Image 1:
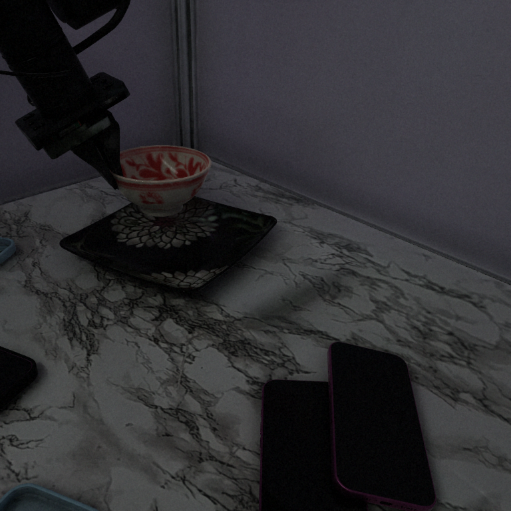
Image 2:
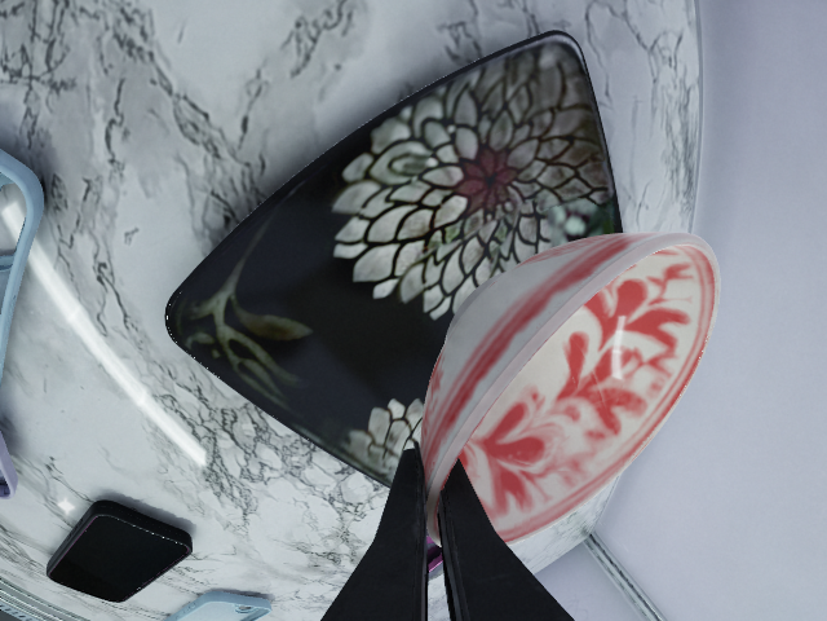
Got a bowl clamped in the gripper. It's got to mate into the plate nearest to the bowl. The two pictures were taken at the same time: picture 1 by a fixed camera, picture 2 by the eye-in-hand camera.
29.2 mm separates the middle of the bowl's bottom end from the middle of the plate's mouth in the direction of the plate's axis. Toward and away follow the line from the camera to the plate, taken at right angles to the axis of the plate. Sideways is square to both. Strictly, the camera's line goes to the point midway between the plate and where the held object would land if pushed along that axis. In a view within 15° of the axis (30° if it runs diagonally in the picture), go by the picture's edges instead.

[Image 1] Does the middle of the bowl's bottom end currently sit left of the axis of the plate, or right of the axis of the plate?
left

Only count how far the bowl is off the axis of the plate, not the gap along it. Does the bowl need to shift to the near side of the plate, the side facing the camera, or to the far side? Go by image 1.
near
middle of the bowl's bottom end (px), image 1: [161, 207]
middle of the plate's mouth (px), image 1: [174, 232]
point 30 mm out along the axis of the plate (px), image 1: [172, 210]
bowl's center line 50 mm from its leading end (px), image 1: [159, 167]
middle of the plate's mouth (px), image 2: [476, 313]
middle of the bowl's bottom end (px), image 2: [500, 328]
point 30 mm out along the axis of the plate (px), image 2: [514, 350]
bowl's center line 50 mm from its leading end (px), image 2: [592, 412]
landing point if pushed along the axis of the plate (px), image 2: [462, 293]
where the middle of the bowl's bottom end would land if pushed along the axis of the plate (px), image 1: [163, 229]
